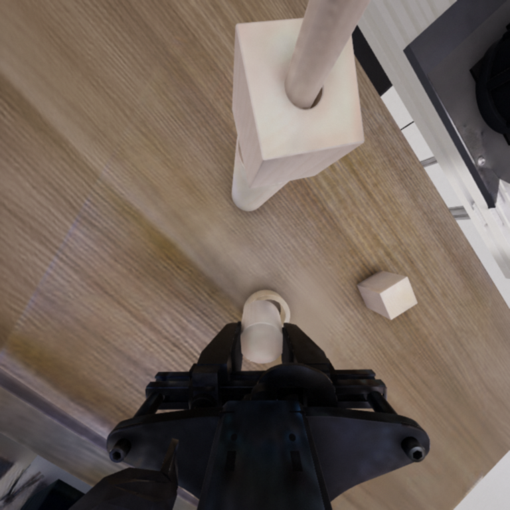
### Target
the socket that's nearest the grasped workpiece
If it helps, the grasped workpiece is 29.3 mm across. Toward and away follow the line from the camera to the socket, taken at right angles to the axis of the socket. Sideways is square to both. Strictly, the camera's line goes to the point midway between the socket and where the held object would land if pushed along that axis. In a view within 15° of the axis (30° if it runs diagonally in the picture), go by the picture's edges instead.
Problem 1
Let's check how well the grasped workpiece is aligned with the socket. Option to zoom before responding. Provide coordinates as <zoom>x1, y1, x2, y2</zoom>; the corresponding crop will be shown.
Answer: <zoom>200, 250, 310, 360</zoom>
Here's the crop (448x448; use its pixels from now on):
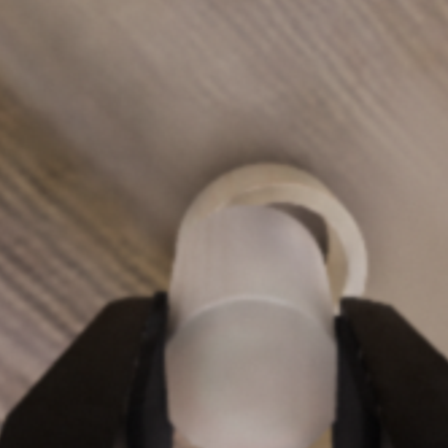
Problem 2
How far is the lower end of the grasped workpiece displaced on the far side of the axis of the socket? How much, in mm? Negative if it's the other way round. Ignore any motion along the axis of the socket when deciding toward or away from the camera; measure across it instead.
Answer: -12
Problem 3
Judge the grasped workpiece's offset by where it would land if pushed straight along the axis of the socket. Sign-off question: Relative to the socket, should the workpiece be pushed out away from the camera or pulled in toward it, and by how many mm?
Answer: Out away from the camera, 12 mm
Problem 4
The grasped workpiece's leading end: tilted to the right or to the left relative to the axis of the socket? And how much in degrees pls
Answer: 11° right
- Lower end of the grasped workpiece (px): x=249, y=274
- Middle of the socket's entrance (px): x=276, y=275
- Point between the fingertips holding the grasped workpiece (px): x=251, y=361
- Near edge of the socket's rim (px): x=247, y=210
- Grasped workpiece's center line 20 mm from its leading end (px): x=250, y=339
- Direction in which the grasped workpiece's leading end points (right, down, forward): [0.02, -0.20, 0.98]
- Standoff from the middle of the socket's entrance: 18 mm
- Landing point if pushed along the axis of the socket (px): x=234, y=238
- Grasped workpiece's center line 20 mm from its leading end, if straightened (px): x=271, y=328
